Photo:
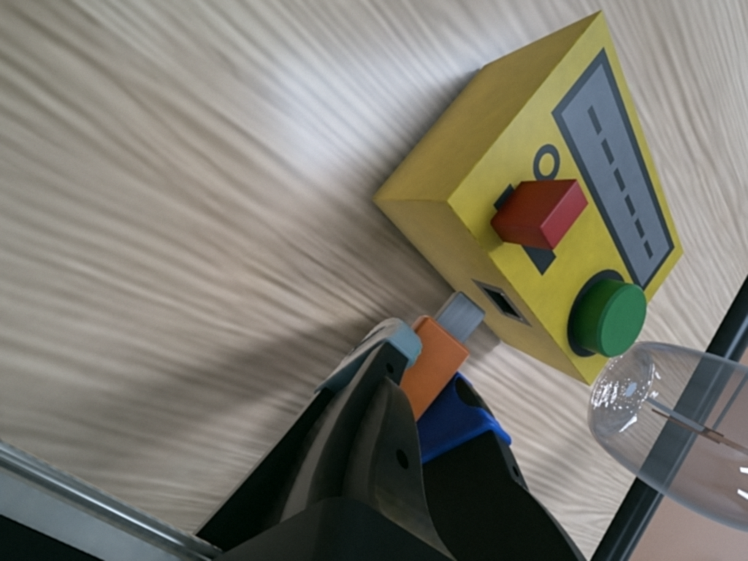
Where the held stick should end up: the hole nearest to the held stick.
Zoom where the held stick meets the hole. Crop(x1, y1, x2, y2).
crop(360, 220, 600, 460)
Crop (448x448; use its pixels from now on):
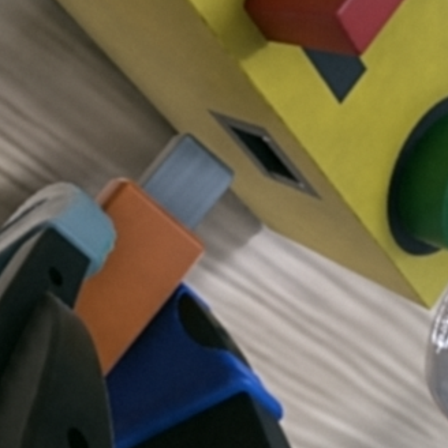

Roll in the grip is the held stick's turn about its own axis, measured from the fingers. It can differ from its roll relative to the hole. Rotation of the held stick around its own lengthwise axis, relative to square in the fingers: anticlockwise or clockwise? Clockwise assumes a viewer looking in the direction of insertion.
anticlockwise

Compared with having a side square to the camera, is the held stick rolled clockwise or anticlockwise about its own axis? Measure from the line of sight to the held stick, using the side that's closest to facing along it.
clockwise

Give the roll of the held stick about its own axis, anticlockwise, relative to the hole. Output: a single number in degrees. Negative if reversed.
+27

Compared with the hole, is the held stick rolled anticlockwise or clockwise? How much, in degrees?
anticlockwise, 27°

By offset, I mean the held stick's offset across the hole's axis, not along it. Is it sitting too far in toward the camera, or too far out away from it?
Too far in toward the camera

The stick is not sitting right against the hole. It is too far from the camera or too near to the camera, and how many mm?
Too near to the camera, by 5 mm.

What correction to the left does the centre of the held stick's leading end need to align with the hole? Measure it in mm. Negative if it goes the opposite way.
-8

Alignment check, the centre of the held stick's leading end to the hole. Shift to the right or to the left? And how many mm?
right, 8 mm

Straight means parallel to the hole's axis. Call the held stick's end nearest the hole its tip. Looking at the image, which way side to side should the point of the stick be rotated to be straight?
Left

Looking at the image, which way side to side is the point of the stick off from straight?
Right
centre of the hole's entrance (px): (264,154)
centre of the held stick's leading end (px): (208,151)
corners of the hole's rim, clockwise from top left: (231,127), (261,137), (297,181), (267,169)
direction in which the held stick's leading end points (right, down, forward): [0.65, -0.76, 0.09]
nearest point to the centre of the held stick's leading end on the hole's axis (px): (242,182)
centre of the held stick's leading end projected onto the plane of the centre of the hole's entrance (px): (230,123)
